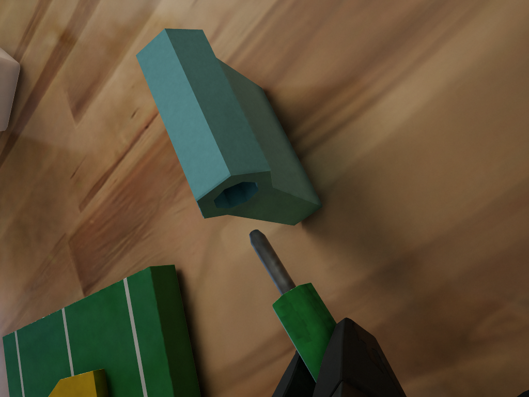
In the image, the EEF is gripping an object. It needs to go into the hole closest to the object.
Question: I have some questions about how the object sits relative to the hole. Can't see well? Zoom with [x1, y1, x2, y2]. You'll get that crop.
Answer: [140, 97, 440, 397]
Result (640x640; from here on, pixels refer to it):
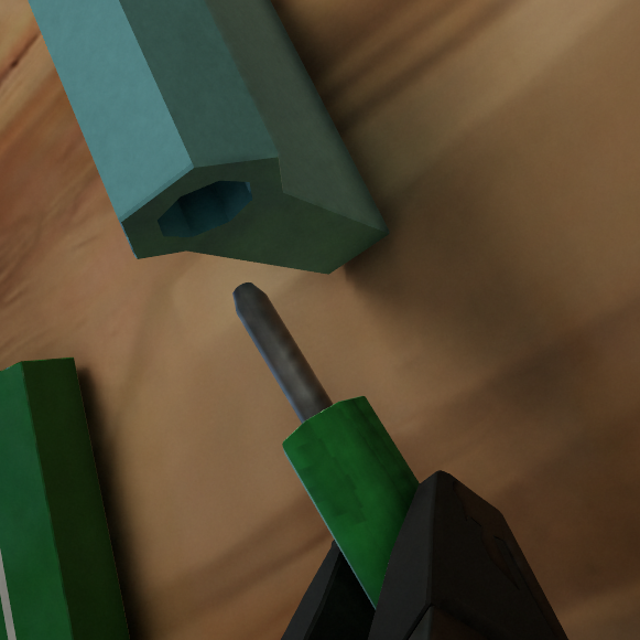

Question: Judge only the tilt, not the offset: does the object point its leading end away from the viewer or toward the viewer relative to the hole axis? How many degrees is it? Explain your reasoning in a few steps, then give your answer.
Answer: Leading end at (241, 287)
30 mm back along its center line: (348, 465)
If it were straight, that would be at (326, 477)
The difference has a component of 0.2 px toward the viewer
At about 1.53 px/mm, that's 0.2 / 1.53 = 0.1 mm
Its tail end leans asin(0.1 / 30) = 0° that way
=> 0°

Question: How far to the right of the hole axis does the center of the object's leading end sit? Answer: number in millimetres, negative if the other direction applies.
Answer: +0.1

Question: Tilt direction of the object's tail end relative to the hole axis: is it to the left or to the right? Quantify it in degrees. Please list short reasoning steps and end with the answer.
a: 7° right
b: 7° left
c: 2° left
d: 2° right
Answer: Leading end at (241, 287)
30 mm back along its center line: (348, 465)
If it were straight, that would be at (326, 477)
The difference has a component of 25.0 px to the right
At about 7.41 px/mm, that's 25.0 / 7.41 = 3.4 mm
Its tail end leans asin(3.4 / 30) = 7° that way, so its leading end points to the left
=> a

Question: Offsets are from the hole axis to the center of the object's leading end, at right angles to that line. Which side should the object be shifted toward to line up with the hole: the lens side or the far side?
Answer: the lens side

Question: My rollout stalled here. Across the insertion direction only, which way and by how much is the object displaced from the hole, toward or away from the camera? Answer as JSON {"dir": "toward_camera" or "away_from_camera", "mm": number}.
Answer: {"dir": "away_from_camera", "mm": 9.9}
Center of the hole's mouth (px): (205, 209)
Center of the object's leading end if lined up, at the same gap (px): (230, 264)
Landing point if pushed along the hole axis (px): (218, 235)
